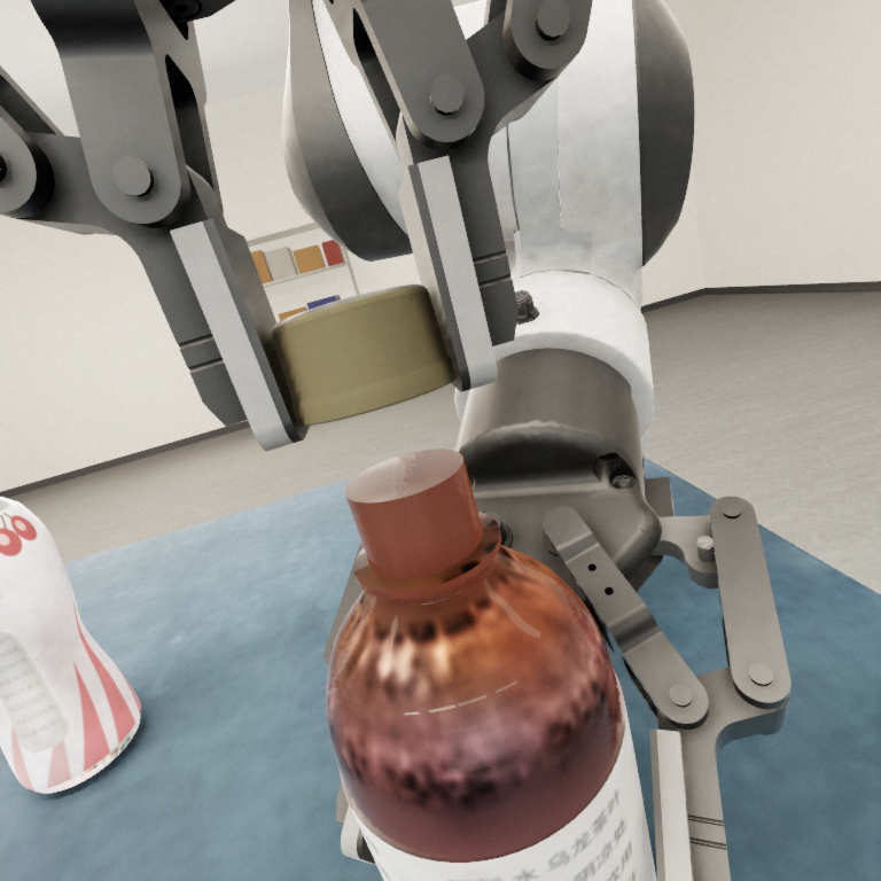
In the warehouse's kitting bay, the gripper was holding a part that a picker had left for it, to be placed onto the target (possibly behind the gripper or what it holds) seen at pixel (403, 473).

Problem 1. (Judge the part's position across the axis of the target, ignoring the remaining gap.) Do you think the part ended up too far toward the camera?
Yes
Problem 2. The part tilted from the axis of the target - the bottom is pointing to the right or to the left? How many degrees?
0°
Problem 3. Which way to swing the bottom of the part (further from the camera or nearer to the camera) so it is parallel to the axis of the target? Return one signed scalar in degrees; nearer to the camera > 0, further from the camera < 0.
-5
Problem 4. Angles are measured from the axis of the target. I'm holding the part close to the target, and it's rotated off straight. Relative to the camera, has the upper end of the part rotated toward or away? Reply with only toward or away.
away
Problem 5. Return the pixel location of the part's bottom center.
[378, 400]
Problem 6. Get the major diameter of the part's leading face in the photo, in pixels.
165 px
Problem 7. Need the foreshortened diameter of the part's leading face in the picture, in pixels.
16 px
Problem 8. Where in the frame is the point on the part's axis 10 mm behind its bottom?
[362, 348]
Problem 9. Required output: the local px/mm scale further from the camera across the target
1.6
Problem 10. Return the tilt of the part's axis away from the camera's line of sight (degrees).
85°
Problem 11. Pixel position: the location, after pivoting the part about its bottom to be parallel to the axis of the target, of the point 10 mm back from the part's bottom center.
[362, 348]
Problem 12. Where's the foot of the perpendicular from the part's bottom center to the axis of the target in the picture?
[380, 397]
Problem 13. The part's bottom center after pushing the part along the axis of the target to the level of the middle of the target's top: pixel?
[402, 478]
